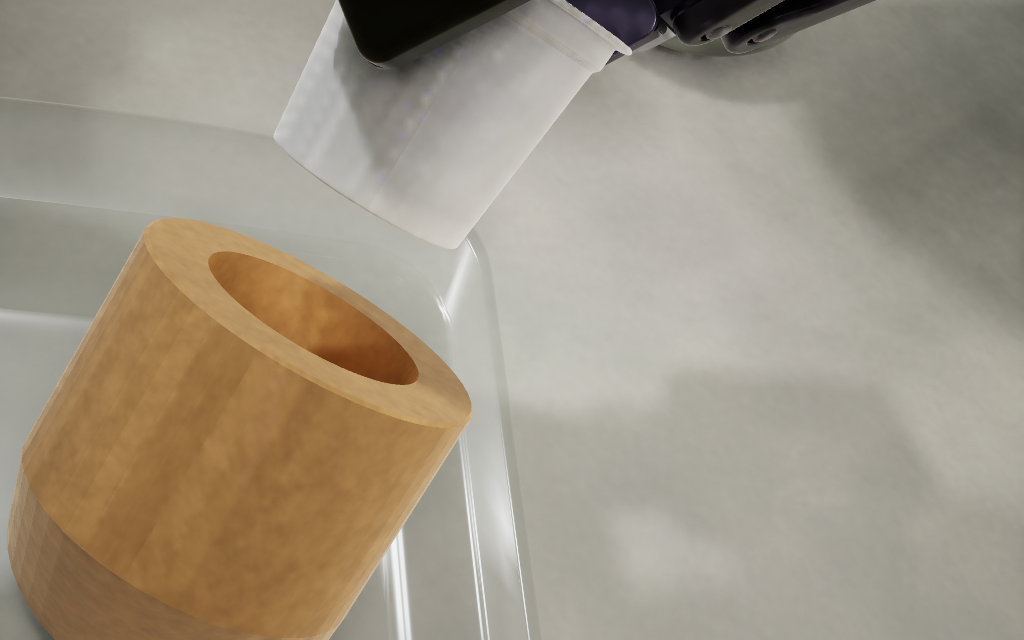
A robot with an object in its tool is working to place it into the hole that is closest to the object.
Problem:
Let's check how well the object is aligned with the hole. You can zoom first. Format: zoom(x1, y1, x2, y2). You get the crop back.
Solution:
zoom(110, 0, 640, 530)
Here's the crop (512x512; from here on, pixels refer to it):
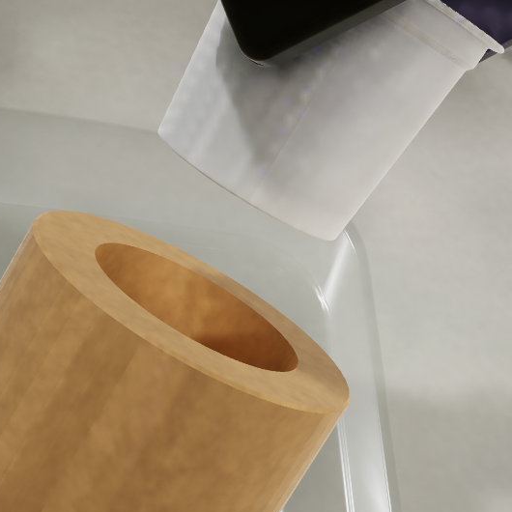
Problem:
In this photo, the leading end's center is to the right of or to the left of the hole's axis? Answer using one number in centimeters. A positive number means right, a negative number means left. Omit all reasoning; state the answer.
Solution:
-0.35
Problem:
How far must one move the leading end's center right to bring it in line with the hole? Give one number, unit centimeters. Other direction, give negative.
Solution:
+0.35
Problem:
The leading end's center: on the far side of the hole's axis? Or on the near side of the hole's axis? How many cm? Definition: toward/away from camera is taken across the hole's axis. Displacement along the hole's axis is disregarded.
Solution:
0.05 cm to the far side
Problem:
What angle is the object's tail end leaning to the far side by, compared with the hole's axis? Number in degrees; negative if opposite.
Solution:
+1
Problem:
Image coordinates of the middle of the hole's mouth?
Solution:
(198, 305)
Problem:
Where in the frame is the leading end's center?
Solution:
(247, 185)
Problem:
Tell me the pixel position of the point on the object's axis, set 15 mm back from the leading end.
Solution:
(292, 112)
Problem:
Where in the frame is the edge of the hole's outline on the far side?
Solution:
(212, 281)
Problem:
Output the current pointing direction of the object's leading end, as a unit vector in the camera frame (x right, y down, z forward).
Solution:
[-0.53, 0.83, 0.16]
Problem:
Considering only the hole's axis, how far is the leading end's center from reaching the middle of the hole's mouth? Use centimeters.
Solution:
2.31 cm
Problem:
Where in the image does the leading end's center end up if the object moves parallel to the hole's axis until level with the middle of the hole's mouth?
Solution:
(182, 295)
